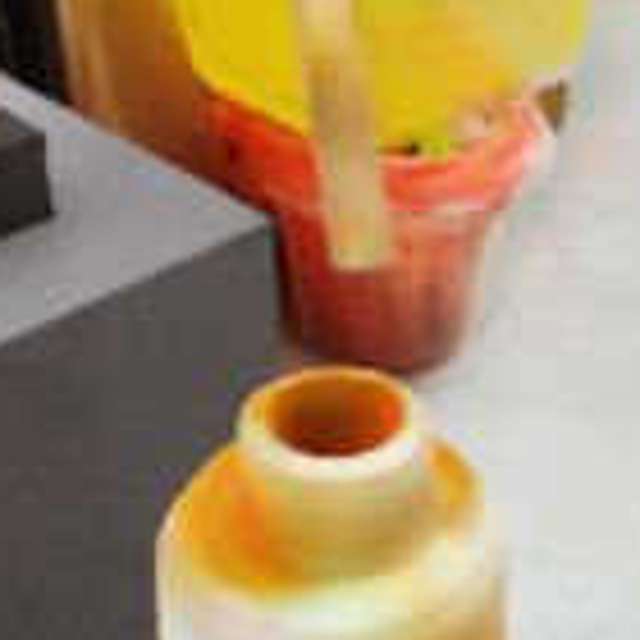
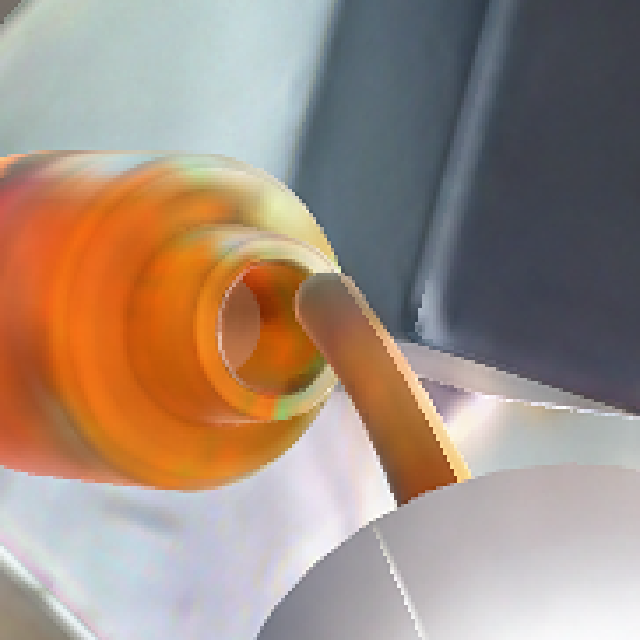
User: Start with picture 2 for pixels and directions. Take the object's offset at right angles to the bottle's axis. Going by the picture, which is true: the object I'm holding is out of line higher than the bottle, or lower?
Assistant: higher
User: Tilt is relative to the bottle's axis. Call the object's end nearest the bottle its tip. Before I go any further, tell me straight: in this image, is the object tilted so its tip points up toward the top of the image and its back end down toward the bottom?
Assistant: Yes
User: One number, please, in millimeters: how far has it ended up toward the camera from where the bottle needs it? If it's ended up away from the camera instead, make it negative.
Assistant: +4.2 mm
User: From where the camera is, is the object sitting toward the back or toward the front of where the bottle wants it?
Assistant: front
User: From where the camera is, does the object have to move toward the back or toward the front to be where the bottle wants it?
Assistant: back
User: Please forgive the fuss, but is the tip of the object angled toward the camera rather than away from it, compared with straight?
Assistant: No
